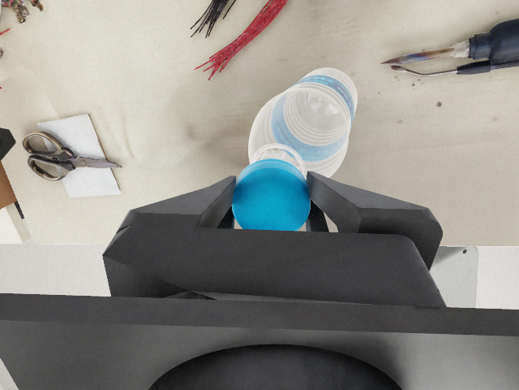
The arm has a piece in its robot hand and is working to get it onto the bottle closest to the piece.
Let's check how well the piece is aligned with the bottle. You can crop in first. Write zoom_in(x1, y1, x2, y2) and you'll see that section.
zoom_in(190, 100, 330, 240)
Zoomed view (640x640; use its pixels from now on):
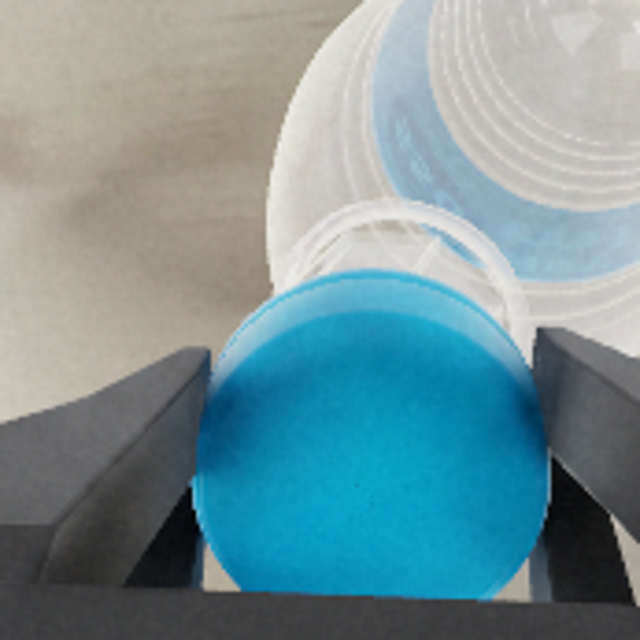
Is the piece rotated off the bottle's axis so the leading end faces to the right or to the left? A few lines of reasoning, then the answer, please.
Leading end at (371,430)
10 mm back along its center line: (370,471)
If it were straight, that would be at (342,476)
The difference has a component of 27.0 px to the right
At about 10.67 px/mm, that's 27.0 / 10.67 = 2.5 mm
Its rear end leans asin(2.5 / 10) = 14° that way, so its leading end points to the left
=> left
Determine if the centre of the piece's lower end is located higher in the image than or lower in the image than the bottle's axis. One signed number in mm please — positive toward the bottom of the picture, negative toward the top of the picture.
-3.8
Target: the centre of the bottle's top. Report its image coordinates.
(370,371)
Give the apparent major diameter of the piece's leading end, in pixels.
339 px
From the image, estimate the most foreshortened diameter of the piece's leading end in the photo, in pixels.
315 px
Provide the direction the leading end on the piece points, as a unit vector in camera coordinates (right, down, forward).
[0.03, -0.37, 0.93]
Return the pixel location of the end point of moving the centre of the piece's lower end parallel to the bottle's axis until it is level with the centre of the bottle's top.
(423,346)
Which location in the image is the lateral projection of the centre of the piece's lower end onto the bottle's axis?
(312,457)
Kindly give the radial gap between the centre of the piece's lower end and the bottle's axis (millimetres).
7.0 mm
